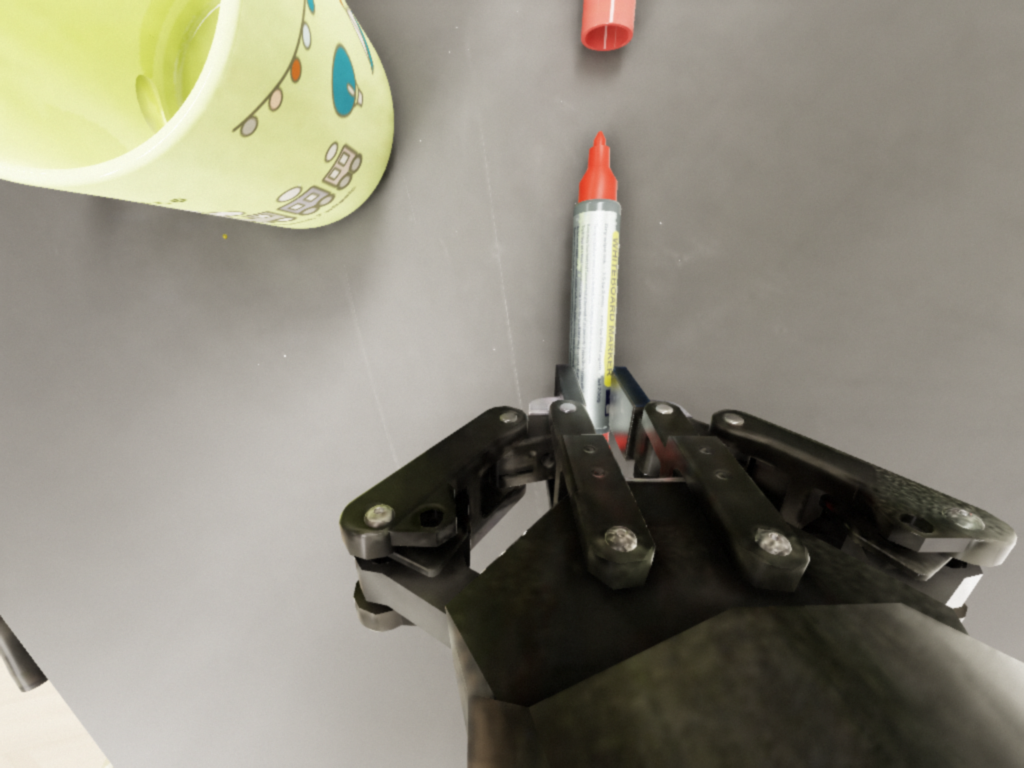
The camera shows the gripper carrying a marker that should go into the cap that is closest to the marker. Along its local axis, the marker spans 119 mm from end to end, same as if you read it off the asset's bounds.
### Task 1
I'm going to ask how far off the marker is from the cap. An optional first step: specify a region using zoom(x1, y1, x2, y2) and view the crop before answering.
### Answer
zoom(490, 20, 740, 270)
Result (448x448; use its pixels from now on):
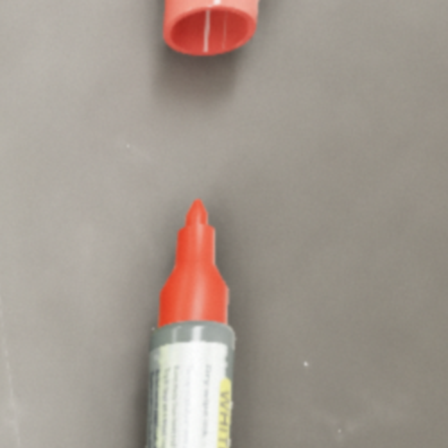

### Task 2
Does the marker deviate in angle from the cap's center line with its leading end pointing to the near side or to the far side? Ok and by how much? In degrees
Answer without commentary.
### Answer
8° to the far side

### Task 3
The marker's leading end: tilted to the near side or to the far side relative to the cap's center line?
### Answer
far side

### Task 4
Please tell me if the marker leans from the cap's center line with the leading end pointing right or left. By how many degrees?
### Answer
2° left

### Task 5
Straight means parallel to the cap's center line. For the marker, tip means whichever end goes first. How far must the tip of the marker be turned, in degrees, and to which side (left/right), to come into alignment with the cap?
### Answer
2 degrees, right
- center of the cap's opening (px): (208, 32)
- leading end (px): (197, 199)
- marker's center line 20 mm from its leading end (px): (193, 301)
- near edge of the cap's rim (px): (210, 10)
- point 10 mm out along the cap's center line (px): (204, 91)
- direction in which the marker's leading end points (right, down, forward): [0.01, -0.99, -0.14]
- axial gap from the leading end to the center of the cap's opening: 29.4 mm
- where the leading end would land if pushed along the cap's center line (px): (210, 31)
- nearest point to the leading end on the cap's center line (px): (196, 200)
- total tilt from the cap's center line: 8°
